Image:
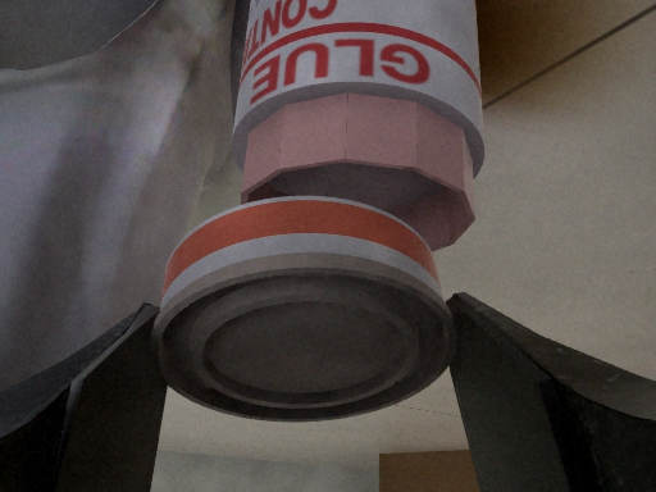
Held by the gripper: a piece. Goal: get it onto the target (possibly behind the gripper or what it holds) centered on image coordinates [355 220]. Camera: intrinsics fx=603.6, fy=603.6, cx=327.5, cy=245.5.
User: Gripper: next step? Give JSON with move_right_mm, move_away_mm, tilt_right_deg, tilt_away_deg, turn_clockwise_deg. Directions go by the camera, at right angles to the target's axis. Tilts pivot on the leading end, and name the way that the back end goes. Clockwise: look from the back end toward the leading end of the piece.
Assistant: {"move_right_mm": 12.4, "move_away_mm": -2.7, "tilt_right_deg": -6, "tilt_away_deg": 17, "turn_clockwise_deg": 0}
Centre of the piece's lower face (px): (303, 289)
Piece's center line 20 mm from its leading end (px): (306, 359)
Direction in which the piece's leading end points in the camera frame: [-0.06, -0.77, 0.64]
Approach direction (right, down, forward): [0.05, -0.92, 0.39]
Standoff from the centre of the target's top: 18.8 mm
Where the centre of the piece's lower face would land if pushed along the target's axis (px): (308, 222)
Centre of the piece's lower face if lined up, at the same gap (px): (352, 288)
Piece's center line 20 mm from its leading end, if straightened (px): (298, 368)
